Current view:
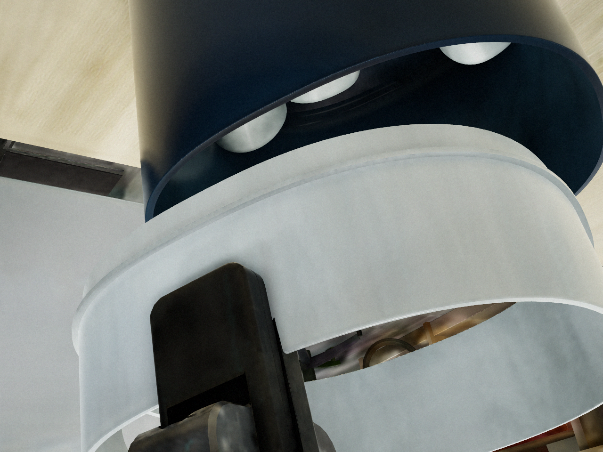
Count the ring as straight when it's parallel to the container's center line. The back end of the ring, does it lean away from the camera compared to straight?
No
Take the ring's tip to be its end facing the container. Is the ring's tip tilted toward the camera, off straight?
No.
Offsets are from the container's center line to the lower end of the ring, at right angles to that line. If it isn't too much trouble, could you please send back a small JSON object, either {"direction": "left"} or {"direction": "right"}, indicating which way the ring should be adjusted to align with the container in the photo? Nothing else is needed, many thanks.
{"direction": "right"}
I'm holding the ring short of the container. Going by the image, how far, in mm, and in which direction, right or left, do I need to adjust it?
20 mm, right
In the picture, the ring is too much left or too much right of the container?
Too much left
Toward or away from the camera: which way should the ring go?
Away from the camera
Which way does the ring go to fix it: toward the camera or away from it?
Away from the camera, 6 mm.
